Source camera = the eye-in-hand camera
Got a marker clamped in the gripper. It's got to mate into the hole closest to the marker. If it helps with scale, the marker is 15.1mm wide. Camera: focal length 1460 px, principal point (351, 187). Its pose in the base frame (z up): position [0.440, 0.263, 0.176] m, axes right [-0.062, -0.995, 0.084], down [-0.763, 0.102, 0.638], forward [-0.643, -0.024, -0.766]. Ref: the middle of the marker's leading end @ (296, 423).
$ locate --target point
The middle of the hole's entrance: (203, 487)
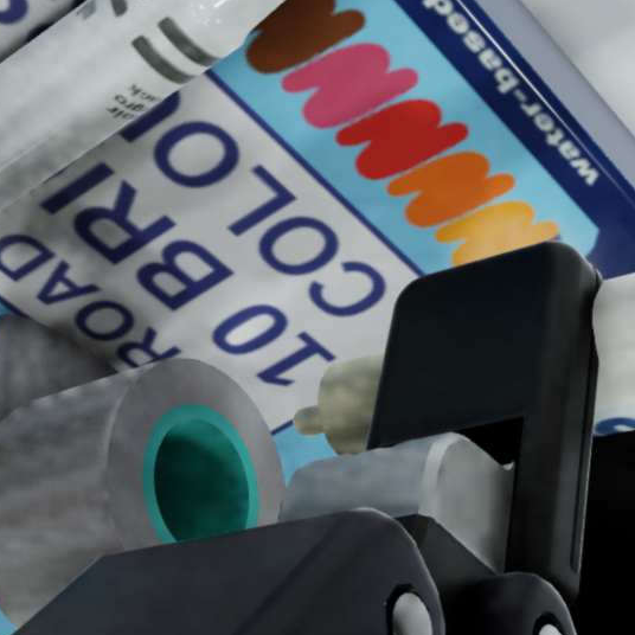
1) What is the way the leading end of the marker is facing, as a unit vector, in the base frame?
[-0.50, 0.80, -0.33]
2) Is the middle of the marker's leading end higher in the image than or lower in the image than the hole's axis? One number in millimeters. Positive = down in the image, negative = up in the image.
-5
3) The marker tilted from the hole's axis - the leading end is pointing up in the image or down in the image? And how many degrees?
up, 2.2°
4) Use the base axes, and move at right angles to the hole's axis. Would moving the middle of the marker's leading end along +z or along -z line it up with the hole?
-z
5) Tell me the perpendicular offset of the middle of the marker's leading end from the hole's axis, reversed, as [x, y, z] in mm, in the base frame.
[-8.2, -6.0, -2.0]
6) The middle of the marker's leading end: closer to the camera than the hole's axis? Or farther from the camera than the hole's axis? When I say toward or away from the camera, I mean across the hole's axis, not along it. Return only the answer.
closer
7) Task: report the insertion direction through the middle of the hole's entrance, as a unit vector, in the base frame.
[-0.52, 0.80, -0.29]
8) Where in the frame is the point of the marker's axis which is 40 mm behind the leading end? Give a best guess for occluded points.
(603, 357)
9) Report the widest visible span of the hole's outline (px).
141 px
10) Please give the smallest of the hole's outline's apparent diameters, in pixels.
92 px
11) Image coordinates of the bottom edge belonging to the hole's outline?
(219, 556)
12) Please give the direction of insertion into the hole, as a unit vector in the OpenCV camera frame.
[-0.79, 0.29, 0.54]
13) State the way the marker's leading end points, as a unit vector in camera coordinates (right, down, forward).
[-0.79, 0.26, 0.55]
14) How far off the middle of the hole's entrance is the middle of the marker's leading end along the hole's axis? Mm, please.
24 mm
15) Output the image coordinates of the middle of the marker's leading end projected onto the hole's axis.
(350, 451)
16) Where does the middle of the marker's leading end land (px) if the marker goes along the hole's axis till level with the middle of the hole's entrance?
(146, 463)
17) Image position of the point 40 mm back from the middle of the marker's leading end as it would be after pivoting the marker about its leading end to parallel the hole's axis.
(601, 342)
